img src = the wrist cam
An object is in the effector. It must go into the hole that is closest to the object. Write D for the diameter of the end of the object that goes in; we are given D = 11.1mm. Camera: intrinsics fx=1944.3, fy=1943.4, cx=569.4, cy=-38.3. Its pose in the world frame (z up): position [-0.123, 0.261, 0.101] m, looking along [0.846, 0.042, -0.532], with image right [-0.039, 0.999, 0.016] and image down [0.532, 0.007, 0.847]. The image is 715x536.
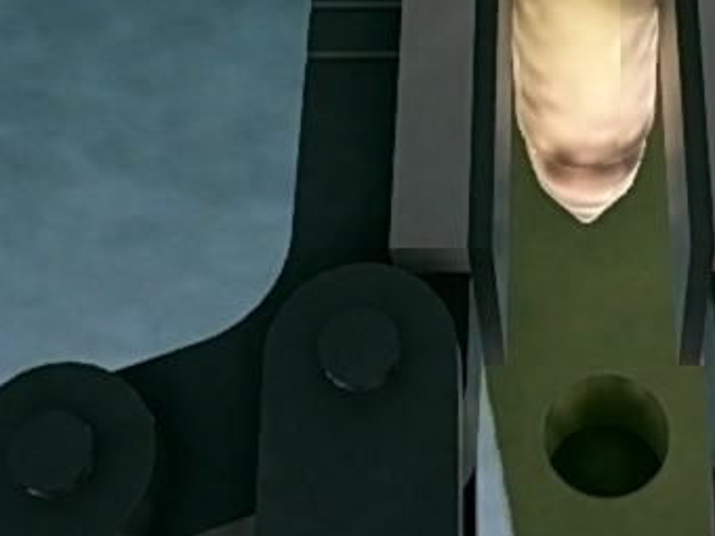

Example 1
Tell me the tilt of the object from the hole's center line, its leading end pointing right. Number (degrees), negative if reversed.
1
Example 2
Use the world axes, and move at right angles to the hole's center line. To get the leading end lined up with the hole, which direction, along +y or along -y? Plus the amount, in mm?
+y, 2 mm
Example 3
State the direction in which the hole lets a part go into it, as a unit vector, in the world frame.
[1.00, 0.04, 0.00]
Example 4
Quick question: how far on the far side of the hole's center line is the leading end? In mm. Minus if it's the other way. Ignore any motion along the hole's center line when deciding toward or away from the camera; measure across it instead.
18
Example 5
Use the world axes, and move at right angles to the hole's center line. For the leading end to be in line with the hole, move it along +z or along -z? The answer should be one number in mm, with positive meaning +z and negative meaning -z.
18
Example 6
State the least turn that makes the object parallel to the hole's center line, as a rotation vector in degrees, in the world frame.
[0, 5, 0]
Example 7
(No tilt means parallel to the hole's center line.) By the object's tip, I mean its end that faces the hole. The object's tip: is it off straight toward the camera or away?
Toward, by 5°.
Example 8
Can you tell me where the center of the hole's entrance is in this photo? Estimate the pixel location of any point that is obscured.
[606, 435]
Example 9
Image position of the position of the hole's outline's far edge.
[607, 374]
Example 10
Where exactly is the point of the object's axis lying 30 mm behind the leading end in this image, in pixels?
[584, 42]
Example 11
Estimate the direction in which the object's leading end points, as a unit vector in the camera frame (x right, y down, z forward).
[0.01, 0.60, 0.80]
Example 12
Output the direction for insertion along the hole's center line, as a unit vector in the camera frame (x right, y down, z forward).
[0.00, 0.53, 0.85]
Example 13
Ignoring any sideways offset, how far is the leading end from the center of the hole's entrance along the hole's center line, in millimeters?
14 mm
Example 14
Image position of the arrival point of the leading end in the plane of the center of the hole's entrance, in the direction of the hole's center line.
[586, 270]
